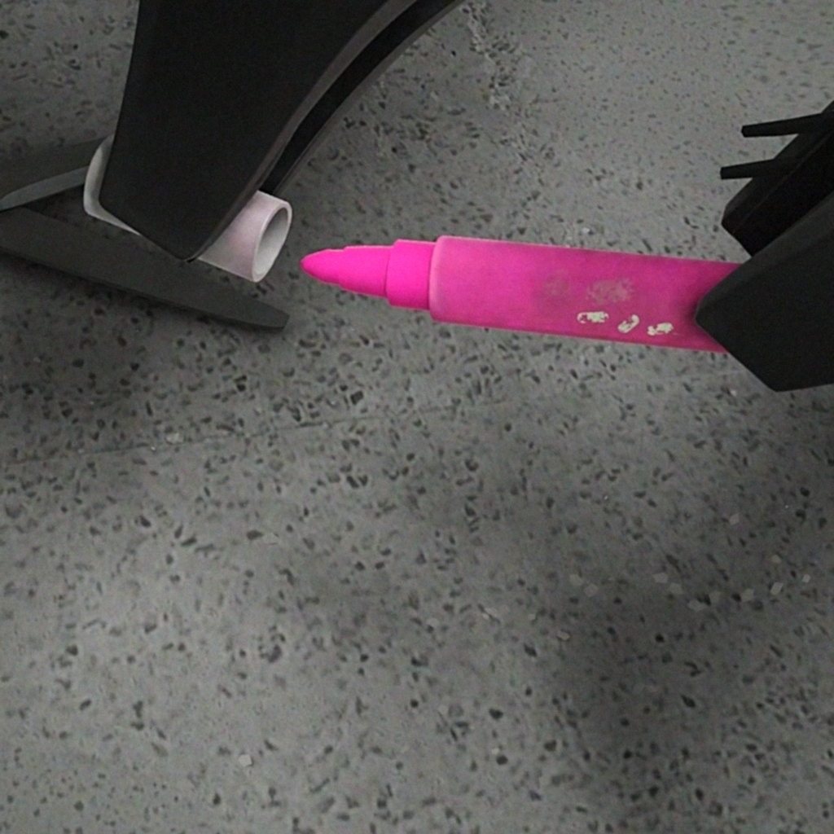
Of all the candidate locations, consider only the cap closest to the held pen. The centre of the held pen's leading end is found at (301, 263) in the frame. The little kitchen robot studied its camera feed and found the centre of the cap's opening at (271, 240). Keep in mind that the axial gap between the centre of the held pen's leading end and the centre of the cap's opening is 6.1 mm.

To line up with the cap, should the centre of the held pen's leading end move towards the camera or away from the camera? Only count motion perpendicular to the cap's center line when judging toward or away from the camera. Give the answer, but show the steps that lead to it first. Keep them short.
Leading end at (301, 263), cap at (271, 240)
Gap along the axis ≈ 6.1 mm
Pushed straight in, it lands at (270, 251)
Its miss has a component of 2.5 px away from the camera
Scale that way ≈ 1.65 px/mm
Offset = 2.5 / 1.65 = 1.5 mm
So: towards

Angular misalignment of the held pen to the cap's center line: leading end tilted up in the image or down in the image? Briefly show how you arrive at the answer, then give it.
Leading end at (301, 263)
50 mm back along its center line: (581, 291)
If it were straight, that would be at (562, 371)
The difference has a component of 80.7 px up in the image
At about 5.89 px/mm, that's 80.7 / 5.89 = 13.7 mm
Its back end leans asin(13.7 / 50) = 16° that way, so its leading end points down in the image
So: down

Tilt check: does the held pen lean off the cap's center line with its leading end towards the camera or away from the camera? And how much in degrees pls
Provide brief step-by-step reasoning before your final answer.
If it were straight, the held pen would be seen about 74° from end-on
It's seen about 73° from end-on
Its back end leans 74 - 73 = 1° towards the camera, so its leading end points away from the camera
So: away, 1°

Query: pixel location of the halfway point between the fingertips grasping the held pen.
(737, 294)

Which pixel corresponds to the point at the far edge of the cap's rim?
(281, 244)

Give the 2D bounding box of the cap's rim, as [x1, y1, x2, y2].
[255, 207, 288, 273]

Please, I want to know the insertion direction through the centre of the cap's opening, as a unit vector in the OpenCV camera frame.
[-0.90, -0.38, 0.21]

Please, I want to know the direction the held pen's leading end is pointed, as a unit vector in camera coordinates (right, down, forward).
[-0.96, -0.11, 0.25]

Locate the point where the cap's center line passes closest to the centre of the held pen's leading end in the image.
(303, 253)

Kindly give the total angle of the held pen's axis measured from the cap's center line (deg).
16°
